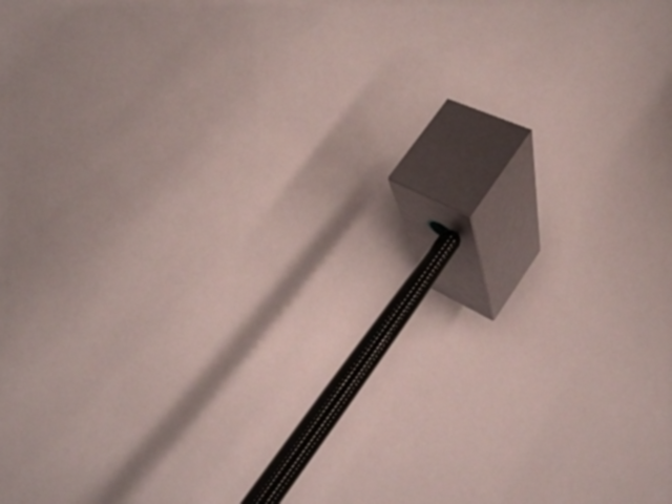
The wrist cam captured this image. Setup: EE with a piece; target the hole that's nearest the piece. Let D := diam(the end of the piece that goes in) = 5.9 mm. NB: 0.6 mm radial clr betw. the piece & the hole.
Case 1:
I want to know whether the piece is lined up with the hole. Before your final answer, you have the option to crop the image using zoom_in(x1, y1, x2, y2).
zoom_in(390, 190, 500, 300)
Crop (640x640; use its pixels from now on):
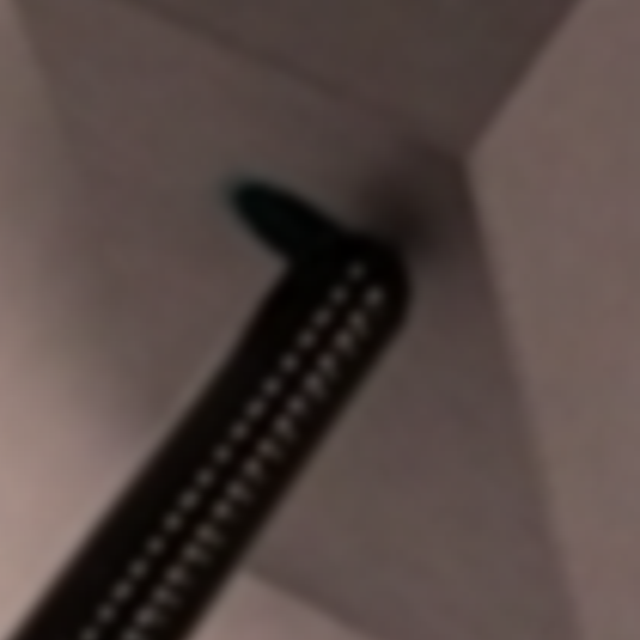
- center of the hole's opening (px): [302, 236]
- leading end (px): [381, 248]
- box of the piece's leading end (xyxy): [332, 209, 431, 287]
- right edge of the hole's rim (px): [371, 283]
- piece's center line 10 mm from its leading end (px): [253, 427]
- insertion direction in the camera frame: [0.58, -0.77, 0.26]
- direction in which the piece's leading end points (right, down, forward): [0.58, -0.74, 0.33]
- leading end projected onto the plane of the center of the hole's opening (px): [382, 247]
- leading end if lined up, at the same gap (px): [302, 237]
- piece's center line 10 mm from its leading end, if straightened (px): [251, 433]
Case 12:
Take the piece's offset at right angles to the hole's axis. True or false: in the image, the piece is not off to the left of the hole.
True
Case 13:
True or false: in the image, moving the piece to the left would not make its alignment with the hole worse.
True
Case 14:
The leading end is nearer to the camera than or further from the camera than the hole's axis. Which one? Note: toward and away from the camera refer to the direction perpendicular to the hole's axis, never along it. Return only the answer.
nearer
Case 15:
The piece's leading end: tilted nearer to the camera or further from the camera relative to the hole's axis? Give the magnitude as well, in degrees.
further, 4.4 deg
